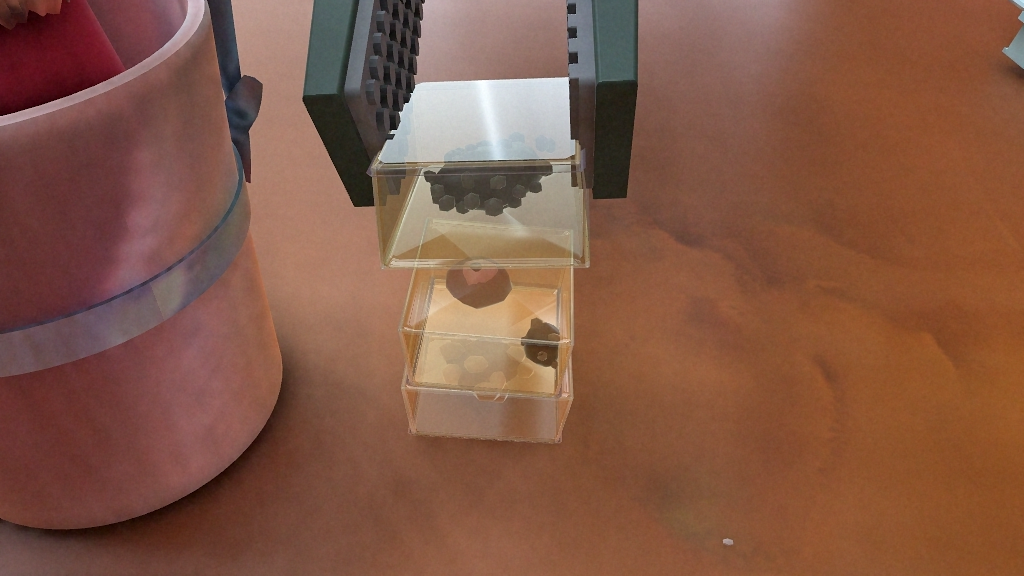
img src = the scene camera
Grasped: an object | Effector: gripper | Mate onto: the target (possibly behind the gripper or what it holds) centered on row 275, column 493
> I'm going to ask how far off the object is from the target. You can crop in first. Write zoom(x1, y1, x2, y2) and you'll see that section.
zoom(210, 40, 690, 520)
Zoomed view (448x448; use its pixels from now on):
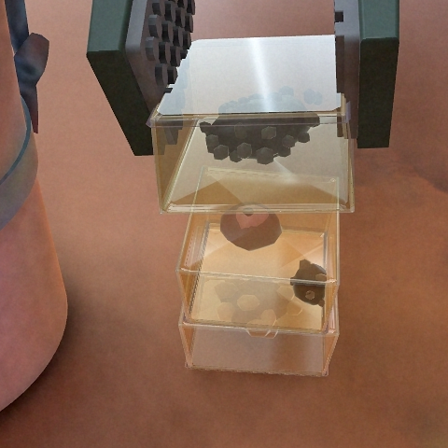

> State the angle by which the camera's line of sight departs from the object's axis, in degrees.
59°

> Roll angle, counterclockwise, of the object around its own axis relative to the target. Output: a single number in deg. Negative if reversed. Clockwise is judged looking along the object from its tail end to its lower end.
-1

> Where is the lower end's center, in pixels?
(265, 160)

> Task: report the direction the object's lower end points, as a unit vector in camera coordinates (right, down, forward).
[0.07, 0.80, 0.60]

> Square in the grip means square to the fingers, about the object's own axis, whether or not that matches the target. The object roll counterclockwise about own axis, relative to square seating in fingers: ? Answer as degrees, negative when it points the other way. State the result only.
-1

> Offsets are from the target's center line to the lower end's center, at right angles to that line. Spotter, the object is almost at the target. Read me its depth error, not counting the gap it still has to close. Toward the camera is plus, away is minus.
+6.8 mm

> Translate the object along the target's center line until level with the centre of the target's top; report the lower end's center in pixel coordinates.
(261, 243)

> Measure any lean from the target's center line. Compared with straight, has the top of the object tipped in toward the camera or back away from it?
It has tipped 6 degrees back away from the camera.

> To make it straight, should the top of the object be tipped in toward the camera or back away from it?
It should be tipped 6 degrees in toward the camera.

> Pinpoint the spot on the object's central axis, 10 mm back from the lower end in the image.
(260, 105)

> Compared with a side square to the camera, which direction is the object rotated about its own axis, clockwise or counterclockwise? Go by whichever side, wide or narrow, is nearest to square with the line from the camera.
clockwise

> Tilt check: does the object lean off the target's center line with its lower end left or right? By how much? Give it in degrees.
right, 7°

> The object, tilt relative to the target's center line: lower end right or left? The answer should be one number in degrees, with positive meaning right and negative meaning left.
7

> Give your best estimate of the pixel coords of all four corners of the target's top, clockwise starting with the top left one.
(200, 164), (340, 176), (341, 286), (173, 272)

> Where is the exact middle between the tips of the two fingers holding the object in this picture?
(251, 86)
